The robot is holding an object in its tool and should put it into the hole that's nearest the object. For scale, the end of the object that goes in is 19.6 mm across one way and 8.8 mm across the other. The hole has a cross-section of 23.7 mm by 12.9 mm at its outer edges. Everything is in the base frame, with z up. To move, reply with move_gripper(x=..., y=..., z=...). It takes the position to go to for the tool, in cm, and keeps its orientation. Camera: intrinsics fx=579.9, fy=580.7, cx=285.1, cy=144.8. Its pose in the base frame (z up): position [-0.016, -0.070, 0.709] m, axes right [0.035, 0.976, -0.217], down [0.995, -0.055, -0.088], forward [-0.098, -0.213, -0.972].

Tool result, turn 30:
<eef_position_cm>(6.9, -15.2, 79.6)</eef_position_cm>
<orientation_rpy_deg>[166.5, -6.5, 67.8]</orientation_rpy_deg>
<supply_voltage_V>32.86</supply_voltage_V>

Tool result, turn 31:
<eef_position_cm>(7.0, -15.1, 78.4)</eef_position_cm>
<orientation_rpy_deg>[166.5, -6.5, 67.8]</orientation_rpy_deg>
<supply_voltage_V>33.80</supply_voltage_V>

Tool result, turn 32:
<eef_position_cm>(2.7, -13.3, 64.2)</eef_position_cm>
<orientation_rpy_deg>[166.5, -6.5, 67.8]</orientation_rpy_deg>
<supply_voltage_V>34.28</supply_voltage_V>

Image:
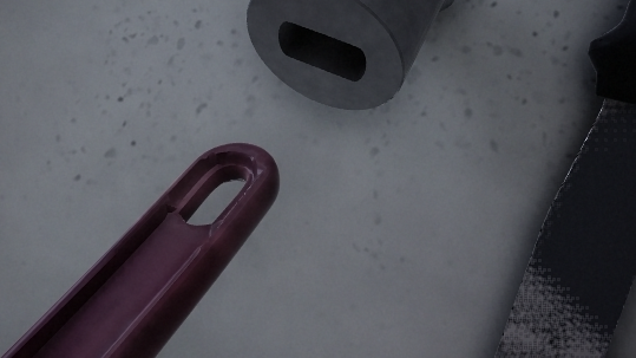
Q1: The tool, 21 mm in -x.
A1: move_gripper(x=0.6, y=-13.3, z=64.2)
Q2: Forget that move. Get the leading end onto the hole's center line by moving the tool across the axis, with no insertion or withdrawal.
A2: move_gripper(x=2.7, y=-13.3, z=64.2)
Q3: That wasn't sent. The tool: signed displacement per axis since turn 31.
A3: (-4.3, 1.8, -14.2)
